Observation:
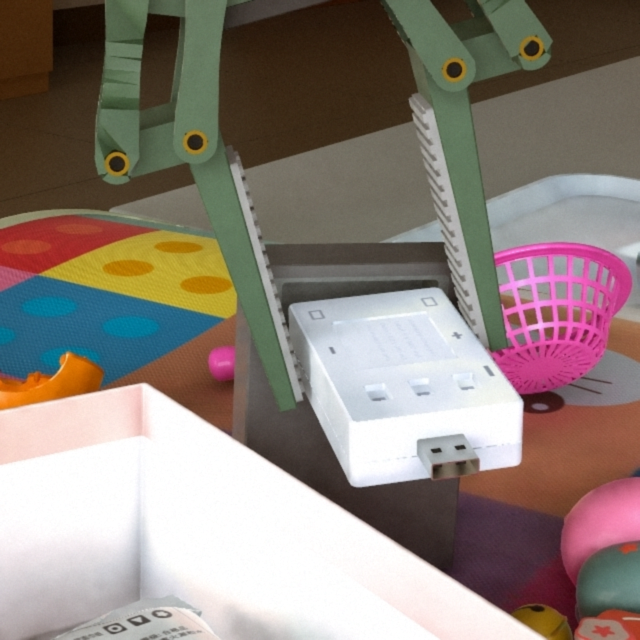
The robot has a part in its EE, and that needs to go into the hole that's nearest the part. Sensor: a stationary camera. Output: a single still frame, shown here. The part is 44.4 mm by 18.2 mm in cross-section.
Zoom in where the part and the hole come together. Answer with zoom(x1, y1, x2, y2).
zoom(210, 250, 530, 570)
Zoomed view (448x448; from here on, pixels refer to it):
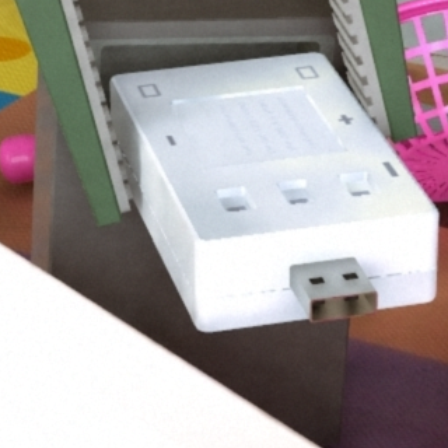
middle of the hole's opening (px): [209, 88]
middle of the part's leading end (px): [216, 102]
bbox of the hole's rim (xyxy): [97, 41, 320, 136]
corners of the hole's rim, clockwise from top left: [101, 45], [320, 41], [313, 130], [97, 136]
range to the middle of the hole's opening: 48.9 cm
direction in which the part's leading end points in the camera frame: [-0.23, -0.41, 0.88]
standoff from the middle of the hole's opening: 3.9 mm
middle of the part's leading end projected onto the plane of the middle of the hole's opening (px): [211, 96]
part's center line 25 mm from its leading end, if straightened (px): [246, 144]
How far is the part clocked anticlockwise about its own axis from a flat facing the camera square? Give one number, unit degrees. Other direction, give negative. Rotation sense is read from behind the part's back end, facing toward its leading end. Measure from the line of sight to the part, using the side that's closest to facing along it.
-28
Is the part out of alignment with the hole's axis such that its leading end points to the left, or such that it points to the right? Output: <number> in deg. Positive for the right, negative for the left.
-1
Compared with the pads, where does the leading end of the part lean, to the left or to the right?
left
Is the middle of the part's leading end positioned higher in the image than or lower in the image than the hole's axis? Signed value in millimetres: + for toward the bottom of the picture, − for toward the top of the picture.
1.6
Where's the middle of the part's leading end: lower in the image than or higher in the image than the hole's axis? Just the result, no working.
lower
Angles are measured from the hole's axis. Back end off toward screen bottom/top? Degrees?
Toward screen bottom, 5°
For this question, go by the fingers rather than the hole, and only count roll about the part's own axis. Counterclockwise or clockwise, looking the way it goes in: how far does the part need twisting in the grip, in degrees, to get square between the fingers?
counterclockwise, 13 degrees
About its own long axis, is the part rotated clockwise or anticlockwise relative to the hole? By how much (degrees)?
5° anticlockwise
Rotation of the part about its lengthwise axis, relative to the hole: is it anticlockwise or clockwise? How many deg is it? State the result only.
5° anticlockwise
